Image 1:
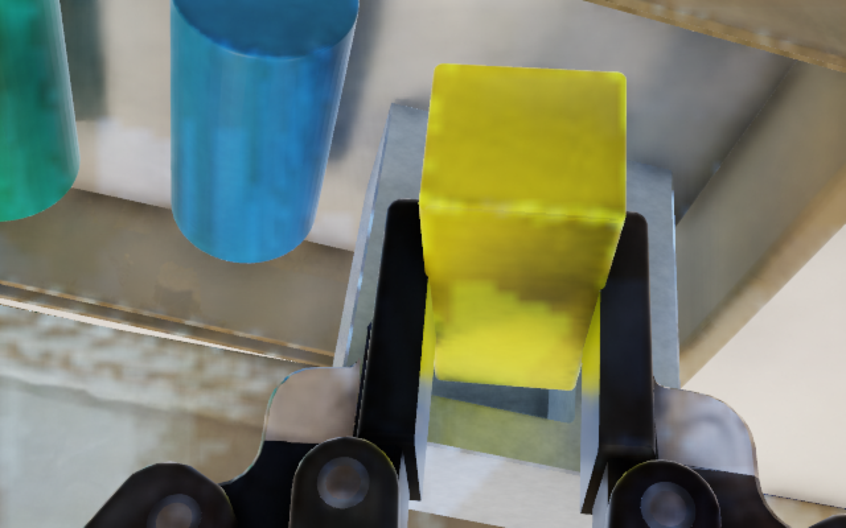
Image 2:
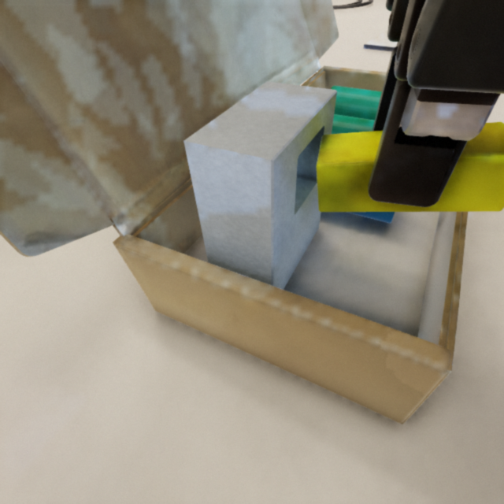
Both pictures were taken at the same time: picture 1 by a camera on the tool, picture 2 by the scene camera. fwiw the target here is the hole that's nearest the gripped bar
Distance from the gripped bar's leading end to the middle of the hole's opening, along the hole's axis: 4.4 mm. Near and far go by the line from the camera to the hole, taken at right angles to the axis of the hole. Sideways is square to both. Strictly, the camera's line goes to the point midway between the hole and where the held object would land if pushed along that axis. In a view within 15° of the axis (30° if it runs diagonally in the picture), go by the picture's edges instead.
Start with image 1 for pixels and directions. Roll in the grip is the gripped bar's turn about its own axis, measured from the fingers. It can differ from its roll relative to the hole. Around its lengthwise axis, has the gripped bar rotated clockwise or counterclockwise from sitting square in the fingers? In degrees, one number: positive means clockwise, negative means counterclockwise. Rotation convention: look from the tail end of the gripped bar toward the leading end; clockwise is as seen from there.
0

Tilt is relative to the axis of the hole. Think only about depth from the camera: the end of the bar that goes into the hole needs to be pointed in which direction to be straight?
Toward the camera

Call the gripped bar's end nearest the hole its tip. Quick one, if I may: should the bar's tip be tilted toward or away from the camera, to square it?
Toward

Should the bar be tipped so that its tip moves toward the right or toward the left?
Its tip should move toward the left.

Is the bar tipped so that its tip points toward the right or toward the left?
Its tip points toward the right.

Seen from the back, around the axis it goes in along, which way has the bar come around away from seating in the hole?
Counterclockwise

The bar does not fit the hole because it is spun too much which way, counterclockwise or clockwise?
counterclockwise

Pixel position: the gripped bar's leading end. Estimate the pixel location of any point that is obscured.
(507, 330)

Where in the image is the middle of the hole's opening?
(500, 342)

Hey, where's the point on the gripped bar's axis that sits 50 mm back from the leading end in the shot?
(522, 180)

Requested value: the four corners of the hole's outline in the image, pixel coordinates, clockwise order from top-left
(431, 266), (578, 298), (574, 424), (414, 391)

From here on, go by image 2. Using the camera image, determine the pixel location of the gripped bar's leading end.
(320, 173)

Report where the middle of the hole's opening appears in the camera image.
(309, 170)

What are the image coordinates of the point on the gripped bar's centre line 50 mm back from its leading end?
(468, 167)

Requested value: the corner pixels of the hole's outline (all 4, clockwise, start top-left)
(324, 124), (318, 180), (294, 216), (297, 156)

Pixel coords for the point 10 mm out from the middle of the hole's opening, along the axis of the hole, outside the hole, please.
(334, 175)

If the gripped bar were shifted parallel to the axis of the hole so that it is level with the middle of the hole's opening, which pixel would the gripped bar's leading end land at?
(309, 170)

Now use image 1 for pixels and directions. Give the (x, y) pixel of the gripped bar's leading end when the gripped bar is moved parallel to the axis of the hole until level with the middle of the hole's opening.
(500, 341)
